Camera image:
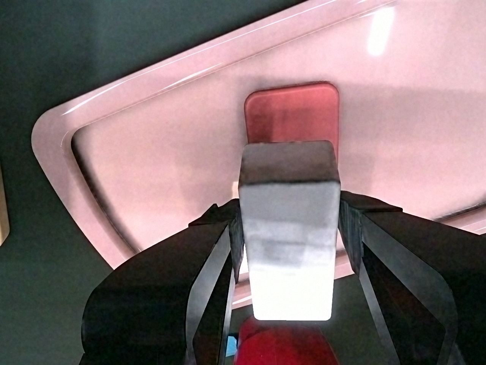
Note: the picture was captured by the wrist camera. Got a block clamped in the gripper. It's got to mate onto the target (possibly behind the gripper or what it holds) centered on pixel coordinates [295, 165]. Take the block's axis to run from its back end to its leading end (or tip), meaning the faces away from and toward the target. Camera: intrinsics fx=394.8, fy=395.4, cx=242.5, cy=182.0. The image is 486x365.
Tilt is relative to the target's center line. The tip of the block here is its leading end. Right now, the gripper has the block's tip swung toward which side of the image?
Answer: Right
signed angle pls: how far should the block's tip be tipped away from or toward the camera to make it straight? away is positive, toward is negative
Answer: +3°
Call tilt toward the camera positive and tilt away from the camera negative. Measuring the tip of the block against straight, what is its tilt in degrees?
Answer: +3°
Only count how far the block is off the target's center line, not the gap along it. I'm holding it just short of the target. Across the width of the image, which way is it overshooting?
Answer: To the left.
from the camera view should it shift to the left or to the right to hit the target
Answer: to the right
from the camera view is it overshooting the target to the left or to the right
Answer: to the left
